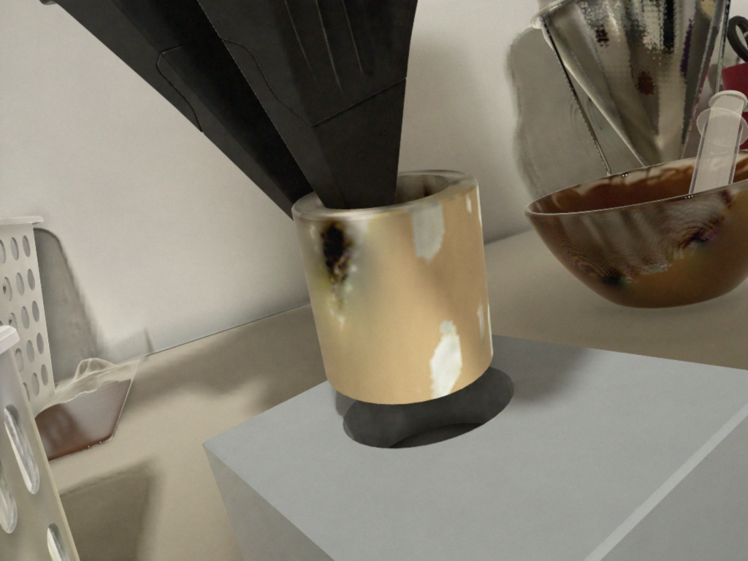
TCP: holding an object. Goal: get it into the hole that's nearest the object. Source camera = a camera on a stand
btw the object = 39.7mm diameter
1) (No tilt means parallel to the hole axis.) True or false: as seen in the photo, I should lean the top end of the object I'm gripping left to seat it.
True

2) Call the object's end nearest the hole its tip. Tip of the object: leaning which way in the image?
Left

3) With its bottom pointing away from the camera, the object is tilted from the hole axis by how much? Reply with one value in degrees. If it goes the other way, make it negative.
9

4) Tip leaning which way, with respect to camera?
Away from the camera.

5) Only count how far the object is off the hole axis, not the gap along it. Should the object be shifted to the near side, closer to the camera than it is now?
Yes

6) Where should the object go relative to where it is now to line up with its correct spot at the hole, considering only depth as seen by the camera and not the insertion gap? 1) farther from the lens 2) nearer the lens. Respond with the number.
2

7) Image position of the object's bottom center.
(408, 356)

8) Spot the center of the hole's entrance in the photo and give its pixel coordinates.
(426, 400)

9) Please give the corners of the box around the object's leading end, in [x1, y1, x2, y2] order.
[326, 319, 492, 404]

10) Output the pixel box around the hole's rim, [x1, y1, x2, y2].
[343, 363, 513, 448]

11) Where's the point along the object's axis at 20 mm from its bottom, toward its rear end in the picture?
(396, 278)

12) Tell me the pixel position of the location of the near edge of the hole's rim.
(438, 442)

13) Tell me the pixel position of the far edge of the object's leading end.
(400, 321)

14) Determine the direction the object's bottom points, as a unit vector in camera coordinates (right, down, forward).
[0.15, 0.92, 0.35]

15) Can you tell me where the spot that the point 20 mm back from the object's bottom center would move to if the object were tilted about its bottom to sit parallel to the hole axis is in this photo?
(386, 276)

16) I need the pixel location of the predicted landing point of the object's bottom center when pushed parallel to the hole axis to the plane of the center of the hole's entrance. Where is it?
(419, 398)
